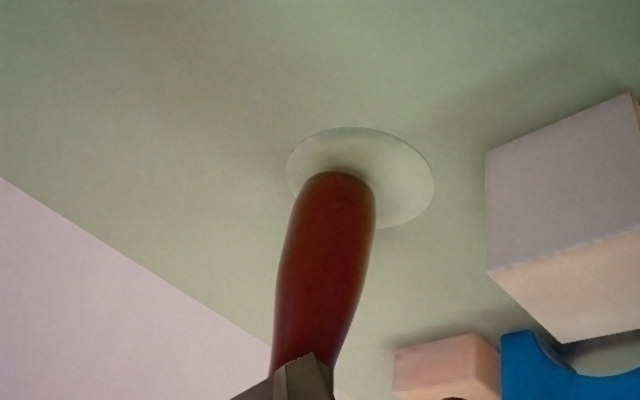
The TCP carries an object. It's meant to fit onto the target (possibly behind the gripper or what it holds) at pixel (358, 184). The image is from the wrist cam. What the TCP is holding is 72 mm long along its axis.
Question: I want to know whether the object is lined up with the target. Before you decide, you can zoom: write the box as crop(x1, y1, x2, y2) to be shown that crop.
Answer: crop(180, 40, 540, 400)
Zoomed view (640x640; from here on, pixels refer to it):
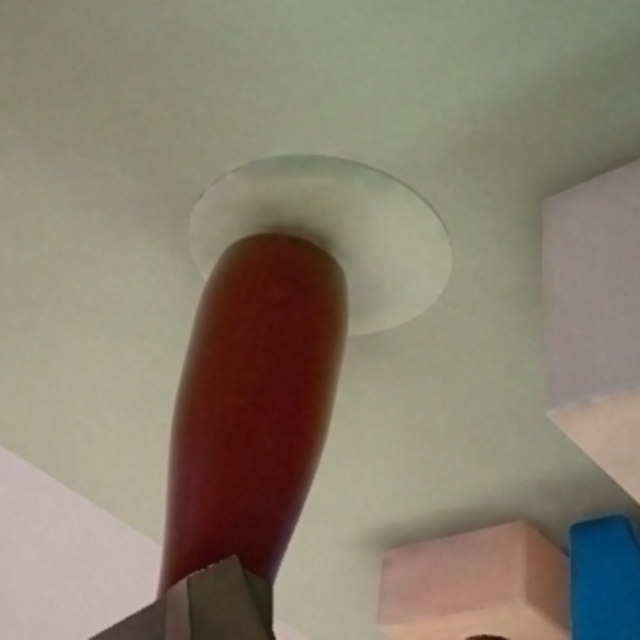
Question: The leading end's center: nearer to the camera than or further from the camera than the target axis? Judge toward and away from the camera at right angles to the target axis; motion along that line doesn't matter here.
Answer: further
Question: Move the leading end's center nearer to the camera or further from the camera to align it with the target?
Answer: nearer
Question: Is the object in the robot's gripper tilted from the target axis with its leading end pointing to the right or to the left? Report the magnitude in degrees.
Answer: 1.0 degrees right
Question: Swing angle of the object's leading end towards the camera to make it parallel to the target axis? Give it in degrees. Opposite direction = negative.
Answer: 1.5
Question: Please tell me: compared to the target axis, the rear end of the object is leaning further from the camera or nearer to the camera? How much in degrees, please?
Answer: 1.5 degrees nearer
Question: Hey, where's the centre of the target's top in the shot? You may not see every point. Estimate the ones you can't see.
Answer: (317, 256)
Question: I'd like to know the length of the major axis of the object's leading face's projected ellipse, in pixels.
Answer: 135
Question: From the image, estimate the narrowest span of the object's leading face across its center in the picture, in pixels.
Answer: 89
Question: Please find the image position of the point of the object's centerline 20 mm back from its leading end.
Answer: (254, 403)
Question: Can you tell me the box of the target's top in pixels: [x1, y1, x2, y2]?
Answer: [187, 158, 452, 337]
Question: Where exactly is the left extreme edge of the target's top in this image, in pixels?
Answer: (187, 232)
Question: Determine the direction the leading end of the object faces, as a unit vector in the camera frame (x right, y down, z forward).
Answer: [0.18, -0.74, 0.65]
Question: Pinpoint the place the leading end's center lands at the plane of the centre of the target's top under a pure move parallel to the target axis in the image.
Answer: (285, 258)
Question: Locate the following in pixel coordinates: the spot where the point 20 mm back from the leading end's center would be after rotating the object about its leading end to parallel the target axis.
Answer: (257, 406)
